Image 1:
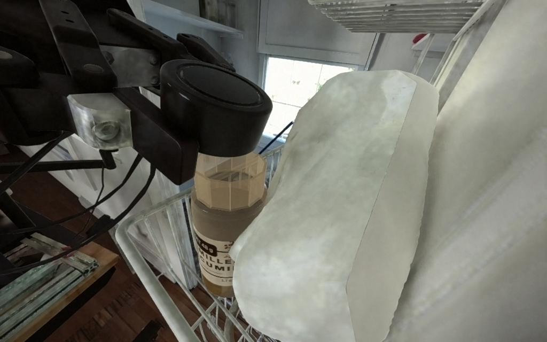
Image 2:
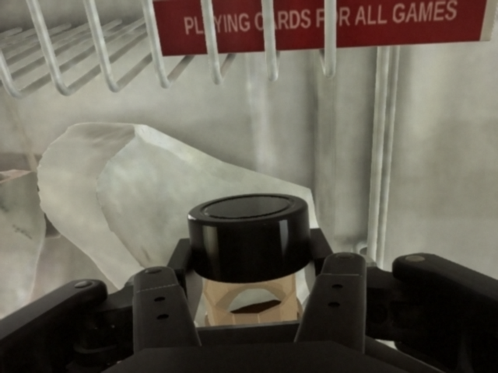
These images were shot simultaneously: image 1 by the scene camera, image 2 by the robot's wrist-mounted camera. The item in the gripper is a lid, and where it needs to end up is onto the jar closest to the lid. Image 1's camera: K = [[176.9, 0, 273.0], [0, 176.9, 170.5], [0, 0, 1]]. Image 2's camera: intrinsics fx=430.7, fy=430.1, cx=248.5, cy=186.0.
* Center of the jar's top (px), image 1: (230, 161)
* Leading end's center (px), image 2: (252, 259)
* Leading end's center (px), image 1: (215, 126)
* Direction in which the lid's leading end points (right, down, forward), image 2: [0.09, 0.98, 0.19]
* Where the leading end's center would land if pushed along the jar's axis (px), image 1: (216, 158)
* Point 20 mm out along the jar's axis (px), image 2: (245, 241)
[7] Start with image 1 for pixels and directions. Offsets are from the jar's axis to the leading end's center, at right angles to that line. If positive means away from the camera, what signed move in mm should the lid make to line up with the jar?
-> -3.5 mm
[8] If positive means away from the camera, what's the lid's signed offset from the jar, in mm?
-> +3.5 mm
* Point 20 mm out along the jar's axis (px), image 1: (230, 124)
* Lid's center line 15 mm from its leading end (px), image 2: (248, 220)
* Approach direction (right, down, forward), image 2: [0.09, 0.88, 0.47]
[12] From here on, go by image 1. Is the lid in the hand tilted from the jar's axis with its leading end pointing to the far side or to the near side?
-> Far side
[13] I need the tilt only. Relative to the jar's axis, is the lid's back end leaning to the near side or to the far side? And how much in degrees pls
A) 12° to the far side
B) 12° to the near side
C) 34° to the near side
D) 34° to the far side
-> B
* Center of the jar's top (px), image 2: (249, 282)
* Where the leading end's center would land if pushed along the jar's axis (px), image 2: (255, 294)
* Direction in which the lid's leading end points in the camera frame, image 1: [-0.38, 0.70, 0.61]
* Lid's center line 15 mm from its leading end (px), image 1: (221, 96)
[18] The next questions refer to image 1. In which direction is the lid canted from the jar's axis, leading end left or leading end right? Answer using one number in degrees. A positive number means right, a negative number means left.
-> -13
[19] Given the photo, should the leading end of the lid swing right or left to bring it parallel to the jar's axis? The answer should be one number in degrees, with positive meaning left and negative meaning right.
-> -13
